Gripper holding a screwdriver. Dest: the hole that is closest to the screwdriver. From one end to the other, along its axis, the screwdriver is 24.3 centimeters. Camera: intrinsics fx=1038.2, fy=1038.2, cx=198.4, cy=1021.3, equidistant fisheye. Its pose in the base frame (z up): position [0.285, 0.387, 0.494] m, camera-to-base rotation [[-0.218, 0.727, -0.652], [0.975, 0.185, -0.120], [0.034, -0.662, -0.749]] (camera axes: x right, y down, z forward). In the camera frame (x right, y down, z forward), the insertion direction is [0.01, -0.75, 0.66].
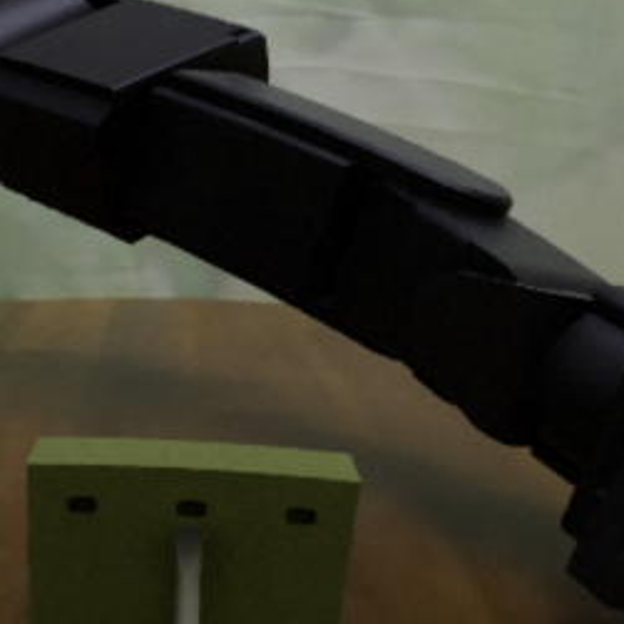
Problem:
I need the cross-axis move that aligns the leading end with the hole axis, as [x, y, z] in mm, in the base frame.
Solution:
[-0.1, 0.4, 4.7]

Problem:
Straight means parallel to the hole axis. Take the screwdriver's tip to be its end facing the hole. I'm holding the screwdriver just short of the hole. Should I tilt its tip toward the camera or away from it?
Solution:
Away from the camera.

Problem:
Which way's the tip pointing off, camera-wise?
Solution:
Toward the camera.

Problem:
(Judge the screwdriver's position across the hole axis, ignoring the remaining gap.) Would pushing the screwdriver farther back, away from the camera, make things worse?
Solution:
Yes

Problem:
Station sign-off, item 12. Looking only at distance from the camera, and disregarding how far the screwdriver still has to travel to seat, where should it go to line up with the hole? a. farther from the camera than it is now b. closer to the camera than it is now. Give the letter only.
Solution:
b

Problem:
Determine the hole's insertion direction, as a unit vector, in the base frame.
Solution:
[-0.98, -0.21, 0.00]

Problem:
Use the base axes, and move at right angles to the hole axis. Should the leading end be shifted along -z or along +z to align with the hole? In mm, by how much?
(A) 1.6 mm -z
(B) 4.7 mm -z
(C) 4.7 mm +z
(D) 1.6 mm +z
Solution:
C
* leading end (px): (189, 528)
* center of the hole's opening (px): (191, 508)
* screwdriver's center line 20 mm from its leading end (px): (188, 571)
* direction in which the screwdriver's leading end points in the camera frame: [0.01, -0.82, 0.57]
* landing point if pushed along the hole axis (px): (189, 527)
